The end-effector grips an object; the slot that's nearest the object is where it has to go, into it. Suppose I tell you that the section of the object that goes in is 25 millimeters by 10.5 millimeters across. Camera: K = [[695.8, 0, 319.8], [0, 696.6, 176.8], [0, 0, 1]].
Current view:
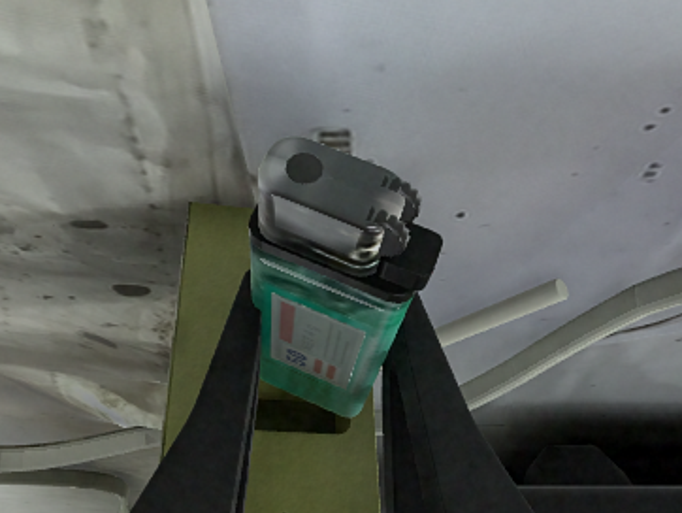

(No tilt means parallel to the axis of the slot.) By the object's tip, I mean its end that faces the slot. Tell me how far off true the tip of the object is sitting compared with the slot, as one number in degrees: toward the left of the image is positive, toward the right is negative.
-9°
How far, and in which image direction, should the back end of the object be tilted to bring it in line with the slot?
9° to the right
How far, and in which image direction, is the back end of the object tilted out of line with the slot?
9° to the left
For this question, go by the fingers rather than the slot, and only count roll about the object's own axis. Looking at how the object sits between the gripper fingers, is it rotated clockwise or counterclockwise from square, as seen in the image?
Clockwise
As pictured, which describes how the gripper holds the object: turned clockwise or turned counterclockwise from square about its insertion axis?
It's held turned clockwise from square.
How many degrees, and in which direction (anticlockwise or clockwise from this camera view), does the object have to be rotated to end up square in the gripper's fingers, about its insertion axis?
22°, anticlockwise
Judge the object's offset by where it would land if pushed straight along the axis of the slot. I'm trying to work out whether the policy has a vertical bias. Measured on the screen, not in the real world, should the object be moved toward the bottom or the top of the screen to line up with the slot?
Bottom
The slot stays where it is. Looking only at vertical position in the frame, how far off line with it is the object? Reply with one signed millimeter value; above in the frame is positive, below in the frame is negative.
+2 mm
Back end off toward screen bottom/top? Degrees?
Toward screen bottom, 2°
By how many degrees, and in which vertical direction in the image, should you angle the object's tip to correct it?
2° down
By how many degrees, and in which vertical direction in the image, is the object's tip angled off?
2° up
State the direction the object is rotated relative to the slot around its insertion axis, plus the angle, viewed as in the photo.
clockwise, 23°
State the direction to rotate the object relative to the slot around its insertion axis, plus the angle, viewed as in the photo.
counterclockwise, 23°
